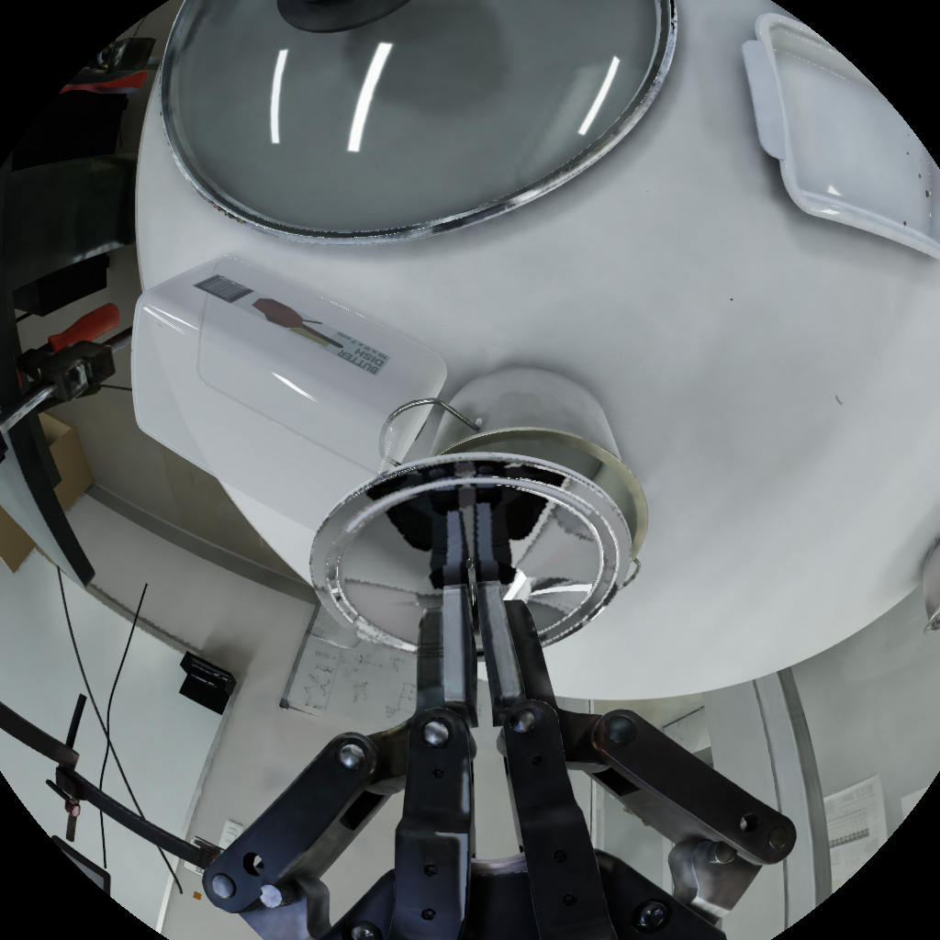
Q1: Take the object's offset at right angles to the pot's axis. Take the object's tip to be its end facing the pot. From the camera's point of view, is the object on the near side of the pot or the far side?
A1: The near side.

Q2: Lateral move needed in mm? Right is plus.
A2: 16.4 mm

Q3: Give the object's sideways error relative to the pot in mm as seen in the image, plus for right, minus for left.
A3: -16.4 mm

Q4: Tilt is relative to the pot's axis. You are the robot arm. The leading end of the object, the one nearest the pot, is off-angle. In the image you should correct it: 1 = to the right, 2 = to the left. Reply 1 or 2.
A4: 1

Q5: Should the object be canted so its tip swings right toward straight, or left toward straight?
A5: Right

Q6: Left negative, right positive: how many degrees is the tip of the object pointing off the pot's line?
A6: -9.6°
